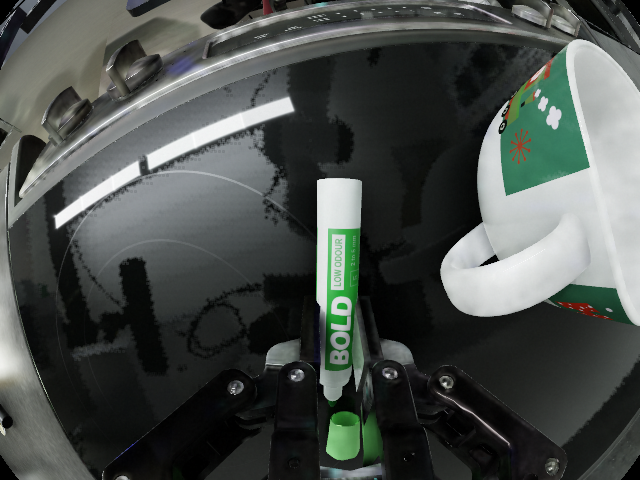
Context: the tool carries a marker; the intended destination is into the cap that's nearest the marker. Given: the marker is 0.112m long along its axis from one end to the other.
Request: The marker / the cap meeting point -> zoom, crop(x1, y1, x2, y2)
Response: crop(280, 350, 380, 450)
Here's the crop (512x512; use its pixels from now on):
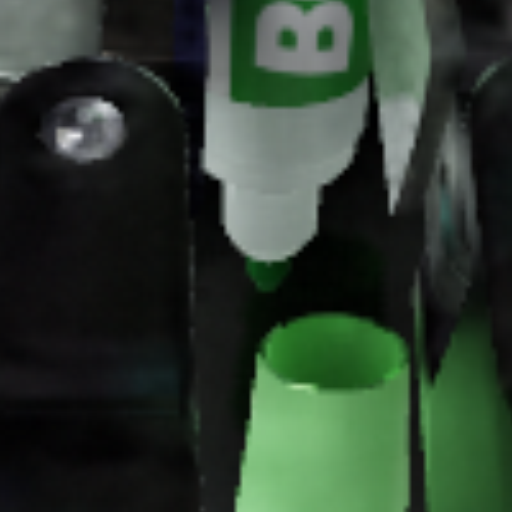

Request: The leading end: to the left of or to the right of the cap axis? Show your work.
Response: Leading end at (266, 288), cap at (333, 351)
Gap along the axis ≈ 5.5 mm
Pushed straight in, it lands at (265, 329)
Its miss has a component of 69.8 px to the left
Scale that way ≈ 9.76 px/mm
Offset = 69.8 / 9.76 = 7.2 mm
Answer: left

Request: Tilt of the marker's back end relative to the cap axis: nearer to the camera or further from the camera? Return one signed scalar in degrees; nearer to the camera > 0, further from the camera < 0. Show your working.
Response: If it were straight, the marker would be seen about 57° from end-on
It's seen about 48° from end-on
Its back end leans 57 - 48 = 9° nearer to the camera, so its leading end points further from the camera
Answer: 9

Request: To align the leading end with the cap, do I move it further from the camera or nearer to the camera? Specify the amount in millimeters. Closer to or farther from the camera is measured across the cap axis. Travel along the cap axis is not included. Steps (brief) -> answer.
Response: Leading end at (266, 288), cap at (333, 351)
Gap along the axis ≈ 5.5 mm
Pushed straight in, it lands at (265, 329)
Its miss has a component of 20.1 px further from the camera
Scale that way ≈ 5.19 px/mm
Offset = 20.1 / 5.19 = 3.9 mm
Answer: 3.9 mm nearer

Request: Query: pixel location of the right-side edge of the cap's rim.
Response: (401, 352)

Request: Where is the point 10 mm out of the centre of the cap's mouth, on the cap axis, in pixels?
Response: (338, 274)

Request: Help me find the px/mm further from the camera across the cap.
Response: 5.3

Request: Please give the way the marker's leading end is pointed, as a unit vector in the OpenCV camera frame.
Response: [-0.02, 0.99, 0.11]

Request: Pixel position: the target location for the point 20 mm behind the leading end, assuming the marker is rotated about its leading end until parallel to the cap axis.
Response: (272, 122)
